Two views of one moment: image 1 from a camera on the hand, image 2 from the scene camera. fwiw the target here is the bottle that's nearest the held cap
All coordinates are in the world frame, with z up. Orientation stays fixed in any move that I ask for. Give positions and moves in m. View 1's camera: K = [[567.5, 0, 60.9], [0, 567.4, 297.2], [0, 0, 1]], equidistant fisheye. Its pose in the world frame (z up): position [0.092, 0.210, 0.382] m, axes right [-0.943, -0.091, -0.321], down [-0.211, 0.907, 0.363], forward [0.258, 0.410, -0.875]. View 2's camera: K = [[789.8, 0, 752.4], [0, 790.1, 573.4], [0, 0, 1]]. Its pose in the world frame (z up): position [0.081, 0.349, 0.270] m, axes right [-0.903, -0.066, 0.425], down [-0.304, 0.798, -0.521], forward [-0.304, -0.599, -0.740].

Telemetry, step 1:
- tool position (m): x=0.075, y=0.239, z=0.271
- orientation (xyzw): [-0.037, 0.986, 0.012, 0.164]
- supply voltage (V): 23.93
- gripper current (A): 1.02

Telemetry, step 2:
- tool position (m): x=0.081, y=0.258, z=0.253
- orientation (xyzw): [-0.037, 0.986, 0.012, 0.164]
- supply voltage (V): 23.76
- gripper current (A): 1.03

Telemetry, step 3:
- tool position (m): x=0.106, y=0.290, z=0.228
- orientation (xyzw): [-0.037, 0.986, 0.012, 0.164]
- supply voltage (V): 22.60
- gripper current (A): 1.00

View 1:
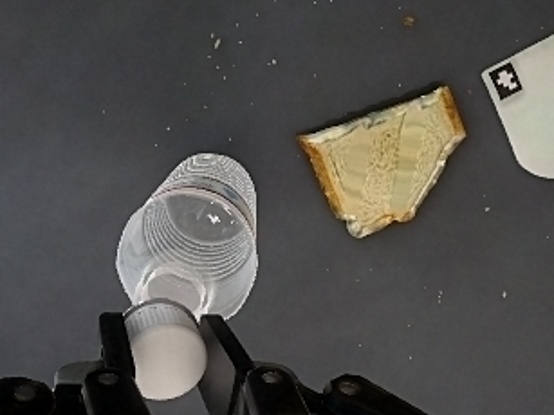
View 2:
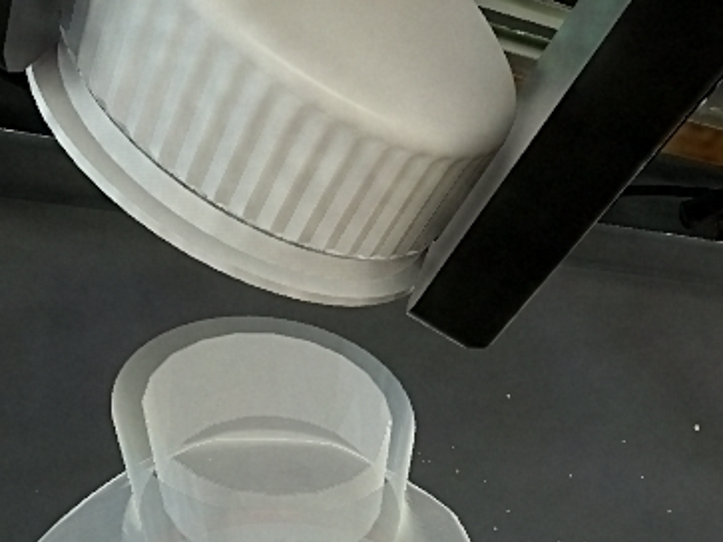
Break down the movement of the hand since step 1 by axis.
x=0.031, y=0.051, z=-0.043

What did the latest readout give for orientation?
[-0.037, 0.986, 0.012, 0.164]

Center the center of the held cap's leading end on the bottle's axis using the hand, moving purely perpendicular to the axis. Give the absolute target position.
x=0.106, y=0.290, z=0.228
